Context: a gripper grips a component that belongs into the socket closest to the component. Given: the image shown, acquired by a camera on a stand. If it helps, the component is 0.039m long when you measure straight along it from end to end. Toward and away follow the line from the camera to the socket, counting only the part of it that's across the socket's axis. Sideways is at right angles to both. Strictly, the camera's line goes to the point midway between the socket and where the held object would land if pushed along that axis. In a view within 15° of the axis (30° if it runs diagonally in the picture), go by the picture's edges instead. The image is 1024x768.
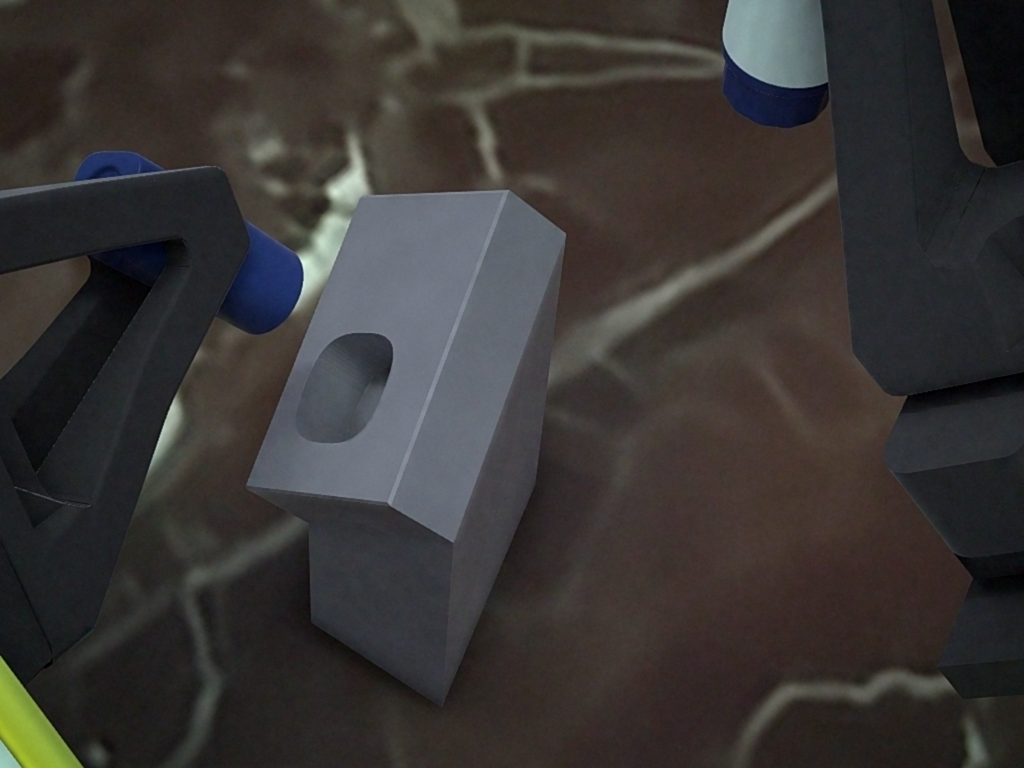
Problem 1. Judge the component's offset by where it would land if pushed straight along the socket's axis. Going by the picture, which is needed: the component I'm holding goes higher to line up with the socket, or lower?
lower

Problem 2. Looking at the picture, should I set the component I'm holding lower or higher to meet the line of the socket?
lower

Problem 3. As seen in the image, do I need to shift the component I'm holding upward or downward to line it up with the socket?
downward

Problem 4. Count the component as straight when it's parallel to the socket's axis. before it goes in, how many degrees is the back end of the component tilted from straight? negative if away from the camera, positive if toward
+6°

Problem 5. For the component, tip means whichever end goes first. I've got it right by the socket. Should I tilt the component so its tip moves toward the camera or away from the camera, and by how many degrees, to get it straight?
Tip toward the camera, 6°

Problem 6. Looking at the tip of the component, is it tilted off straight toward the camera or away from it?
Away

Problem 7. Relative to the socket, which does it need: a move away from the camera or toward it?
away

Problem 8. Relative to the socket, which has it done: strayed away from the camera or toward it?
toward

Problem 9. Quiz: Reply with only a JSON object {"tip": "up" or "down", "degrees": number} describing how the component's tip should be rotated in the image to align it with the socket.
{"tip": "down", "degrees": 3}
